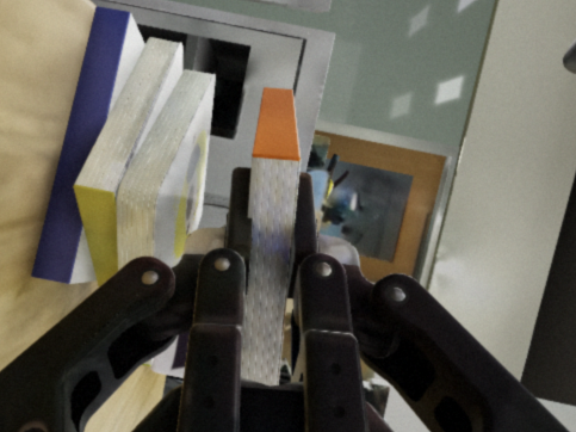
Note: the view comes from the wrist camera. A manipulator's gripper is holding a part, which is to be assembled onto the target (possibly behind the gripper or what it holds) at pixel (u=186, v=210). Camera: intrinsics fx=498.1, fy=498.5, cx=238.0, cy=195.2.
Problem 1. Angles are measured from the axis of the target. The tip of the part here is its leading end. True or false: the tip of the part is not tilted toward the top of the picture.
True
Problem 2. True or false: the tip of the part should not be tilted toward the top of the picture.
False
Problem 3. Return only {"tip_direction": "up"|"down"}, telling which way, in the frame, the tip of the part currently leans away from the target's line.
{"tip_direction": "down"}
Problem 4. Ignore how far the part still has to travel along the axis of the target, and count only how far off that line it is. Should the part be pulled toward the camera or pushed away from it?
pushed
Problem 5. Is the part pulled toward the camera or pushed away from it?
pulled
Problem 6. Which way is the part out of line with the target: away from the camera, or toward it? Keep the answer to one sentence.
It is out of line toward the camera.
